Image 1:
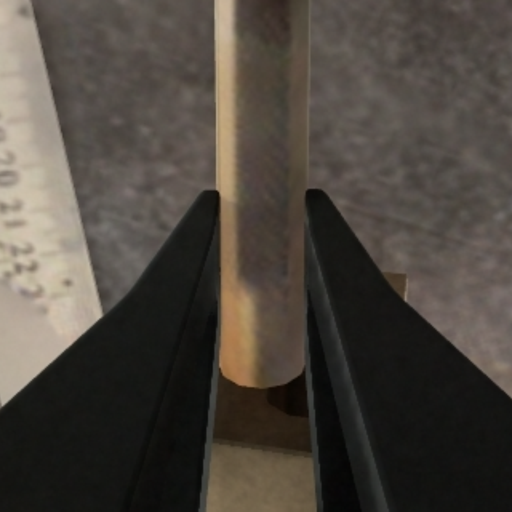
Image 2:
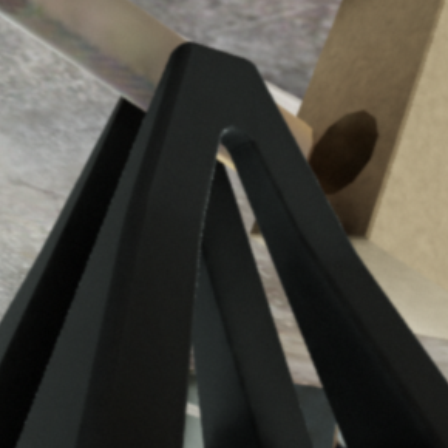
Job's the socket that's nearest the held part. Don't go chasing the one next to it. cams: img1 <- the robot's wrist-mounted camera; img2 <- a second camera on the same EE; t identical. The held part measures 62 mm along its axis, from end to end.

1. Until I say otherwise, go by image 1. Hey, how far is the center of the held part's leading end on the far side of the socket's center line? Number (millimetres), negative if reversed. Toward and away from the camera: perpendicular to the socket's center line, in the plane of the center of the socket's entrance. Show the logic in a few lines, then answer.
Image 1: leading end at (262, 361), socket at (312, 385)
Image 2: leading end at (284, 156), socket at (340, 152)
Let g be the gap along the axis, d the offset away from image 1's camera, and s the offset to the right in image 1
s ≈ -8.1 mm
In image 1 it looks 3.3 mm out along the axis: 0.82 g + 0.57 d + 0.02 s = 3.3
In image 2 it looks 6.0 mm across the axis (down is positive): -0.77 d - 0.63 s = 6.0
Solving: g = 5.0 mm, d = -1.2 mm
Final answer: -1.2
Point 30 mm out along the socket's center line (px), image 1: (313, 210)
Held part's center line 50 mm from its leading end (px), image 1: (261, 53)
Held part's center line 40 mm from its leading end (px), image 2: (96, 29)
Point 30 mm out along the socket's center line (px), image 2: (198, 56)
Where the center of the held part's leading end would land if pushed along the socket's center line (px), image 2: (306, 170)
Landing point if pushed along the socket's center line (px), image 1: (262, 389)
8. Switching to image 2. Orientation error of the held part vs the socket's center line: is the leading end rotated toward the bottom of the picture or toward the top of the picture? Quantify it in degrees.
0°
